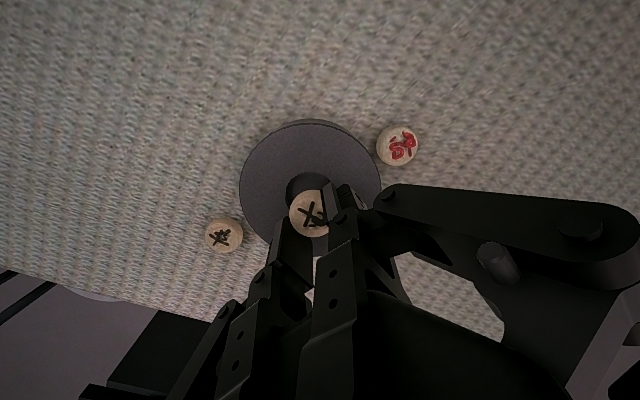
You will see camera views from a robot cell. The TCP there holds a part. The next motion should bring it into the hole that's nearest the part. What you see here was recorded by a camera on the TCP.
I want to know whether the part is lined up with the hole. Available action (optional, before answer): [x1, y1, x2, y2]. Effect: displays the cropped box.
[250, 140, 360, 250]
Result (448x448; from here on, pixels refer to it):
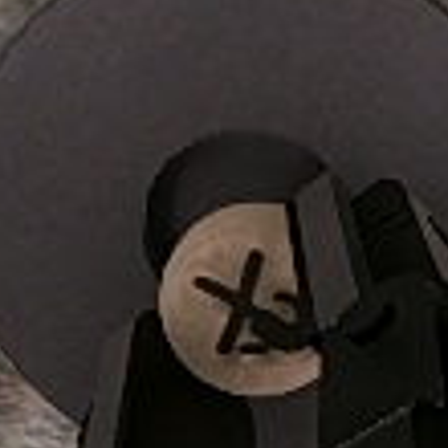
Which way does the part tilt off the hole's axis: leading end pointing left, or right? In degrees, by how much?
left, 2°
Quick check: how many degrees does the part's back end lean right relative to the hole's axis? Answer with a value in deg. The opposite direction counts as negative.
2
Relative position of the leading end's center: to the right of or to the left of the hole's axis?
right
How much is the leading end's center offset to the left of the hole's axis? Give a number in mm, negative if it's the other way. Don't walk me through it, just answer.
-2
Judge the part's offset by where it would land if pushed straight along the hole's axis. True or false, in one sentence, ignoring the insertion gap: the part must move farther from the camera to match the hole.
False, it must not move farther from the camera.
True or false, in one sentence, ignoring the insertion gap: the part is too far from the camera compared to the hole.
True, it is too far from the camera.
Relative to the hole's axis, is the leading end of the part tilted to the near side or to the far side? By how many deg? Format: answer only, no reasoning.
near side, 4°
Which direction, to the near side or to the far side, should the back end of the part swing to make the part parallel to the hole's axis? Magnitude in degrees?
near side, 4°
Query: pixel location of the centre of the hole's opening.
(246, 230)
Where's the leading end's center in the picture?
(257, 280)
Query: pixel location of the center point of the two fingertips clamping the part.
(269, 330)
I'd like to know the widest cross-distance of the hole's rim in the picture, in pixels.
210 px
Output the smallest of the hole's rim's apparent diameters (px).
195 px
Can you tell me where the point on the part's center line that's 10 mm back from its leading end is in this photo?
(258, 317)
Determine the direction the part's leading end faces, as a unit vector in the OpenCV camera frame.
[-0.05, -0.42, 0.90]
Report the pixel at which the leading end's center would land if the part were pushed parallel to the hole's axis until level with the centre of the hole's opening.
(258, 248)
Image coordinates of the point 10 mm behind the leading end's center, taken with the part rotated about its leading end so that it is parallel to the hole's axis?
(256, 312)
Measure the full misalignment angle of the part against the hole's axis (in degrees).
4°
